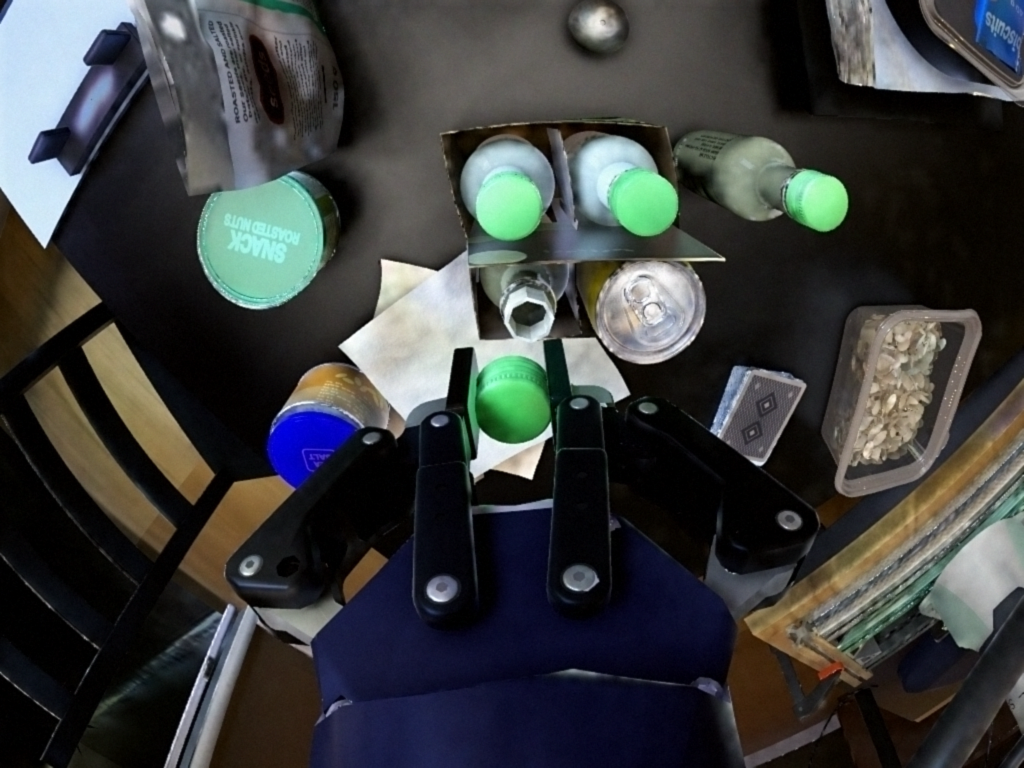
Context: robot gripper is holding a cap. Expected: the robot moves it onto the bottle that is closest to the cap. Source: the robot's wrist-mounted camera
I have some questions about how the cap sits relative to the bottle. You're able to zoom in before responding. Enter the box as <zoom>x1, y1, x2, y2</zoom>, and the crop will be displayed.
<zoom>410, 260, 580, 430</zoom>
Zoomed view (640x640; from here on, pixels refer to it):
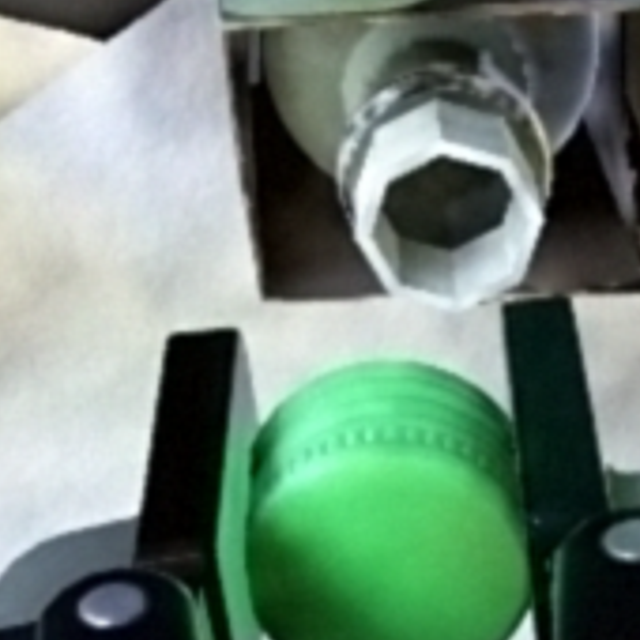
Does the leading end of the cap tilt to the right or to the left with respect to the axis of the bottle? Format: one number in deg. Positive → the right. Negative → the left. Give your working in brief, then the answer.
Leading end at (387, 477)
10 mm back along its center line: (389, 535)
If it were straight, that would be at (389, 534)
The difference has a component of 0.3 px to the right
At about 11.53 px/mm, that's 0.3 / 11.53 = 0.0 mm
Its back end leans asin(0.0 / 10) = 0° that way
So: 0
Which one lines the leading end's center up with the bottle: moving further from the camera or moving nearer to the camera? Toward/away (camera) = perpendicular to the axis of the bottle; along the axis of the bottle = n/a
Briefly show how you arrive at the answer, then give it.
Leading end at (387, 477), bottle at (449, 226)
Gap along the axis ≈ 44.8 mm
Pushed straight on, it lands at (383, 276)
Its miss has a component of 45.9 px further from the camera
Scale that way ≈ 8.26 px/mm
Offset = 45.9 / 8.26 = 5.6 mm
So: Nearer
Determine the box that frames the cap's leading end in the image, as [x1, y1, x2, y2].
[248, 352, 527, 592]
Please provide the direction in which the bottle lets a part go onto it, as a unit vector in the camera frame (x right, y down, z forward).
[-0.01, -0.50, 0.87]
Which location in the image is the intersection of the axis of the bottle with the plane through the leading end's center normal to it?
(469, 418)
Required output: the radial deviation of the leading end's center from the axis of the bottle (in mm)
9.5 mm
